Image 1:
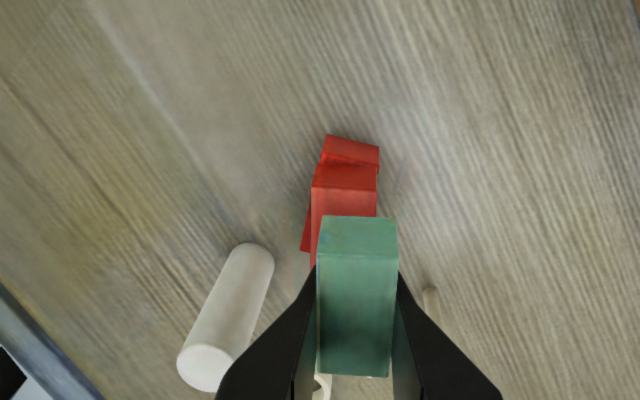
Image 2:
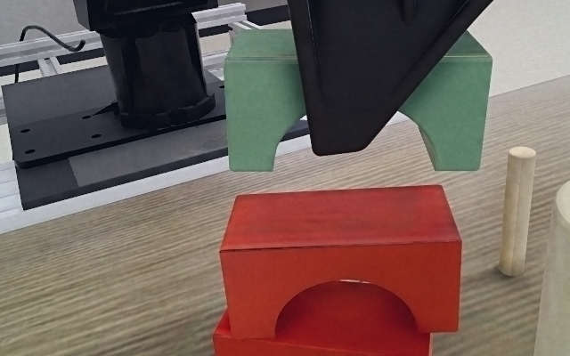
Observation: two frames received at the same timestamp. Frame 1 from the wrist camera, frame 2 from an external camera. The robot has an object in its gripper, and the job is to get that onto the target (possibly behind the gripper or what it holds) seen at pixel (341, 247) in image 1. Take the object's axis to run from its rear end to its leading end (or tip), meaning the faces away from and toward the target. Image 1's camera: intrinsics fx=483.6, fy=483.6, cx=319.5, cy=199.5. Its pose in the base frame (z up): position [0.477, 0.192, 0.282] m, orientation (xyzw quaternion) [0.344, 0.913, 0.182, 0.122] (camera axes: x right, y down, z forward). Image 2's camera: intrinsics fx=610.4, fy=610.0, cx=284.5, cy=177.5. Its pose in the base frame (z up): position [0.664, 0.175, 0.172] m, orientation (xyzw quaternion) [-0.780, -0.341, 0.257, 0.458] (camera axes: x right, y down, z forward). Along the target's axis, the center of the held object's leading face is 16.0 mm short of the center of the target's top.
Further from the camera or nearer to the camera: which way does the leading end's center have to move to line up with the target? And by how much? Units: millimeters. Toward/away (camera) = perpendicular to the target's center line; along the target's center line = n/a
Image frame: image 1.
4.0 mm nearer
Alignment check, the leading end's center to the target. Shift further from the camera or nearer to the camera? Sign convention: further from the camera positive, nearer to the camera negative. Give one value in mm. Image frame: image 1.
-4.0
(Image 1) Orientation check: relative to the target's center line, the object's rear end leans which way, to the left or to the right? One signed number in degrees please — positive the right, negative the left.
1
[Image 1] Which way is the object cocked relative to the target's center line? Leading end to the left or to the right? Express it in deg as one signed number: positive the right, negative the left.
-1
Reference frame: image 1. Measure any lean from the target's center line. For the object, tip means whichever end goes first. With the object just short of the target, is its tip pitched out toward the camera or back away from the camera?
Out toward the camera
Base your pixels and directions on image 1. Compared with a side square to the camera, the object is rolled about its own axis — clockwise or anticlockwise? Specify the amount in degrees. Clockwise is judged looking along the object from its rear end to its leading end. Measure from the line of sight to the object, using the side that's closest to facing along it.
0 degrees
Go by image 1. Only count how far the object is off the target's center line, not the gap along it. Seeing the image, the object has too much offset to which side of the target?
The right
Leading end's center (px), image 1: [356, 275]
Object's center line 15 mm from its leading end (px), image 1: [355, 298]
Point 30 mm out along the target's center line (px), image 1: [337, 285]
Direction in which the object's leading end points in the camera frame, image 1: [0.09, -0.47, 0.88]
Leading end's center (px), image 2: [350, 147]
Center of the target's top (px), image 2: [337, 215]
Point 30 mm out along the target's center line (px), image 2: [331, 109]
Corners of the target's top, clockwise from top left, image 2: [233, 193], [442, 182], [464, 240], [217, 251]
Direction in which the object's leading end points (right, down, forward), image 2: [0.03, 0.89, 0.45]
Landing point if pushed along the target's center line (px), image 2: [352, 200]
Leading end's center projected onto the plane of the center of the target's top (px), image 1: [357, 256]
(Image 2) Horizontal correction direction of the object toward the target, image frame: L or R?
L
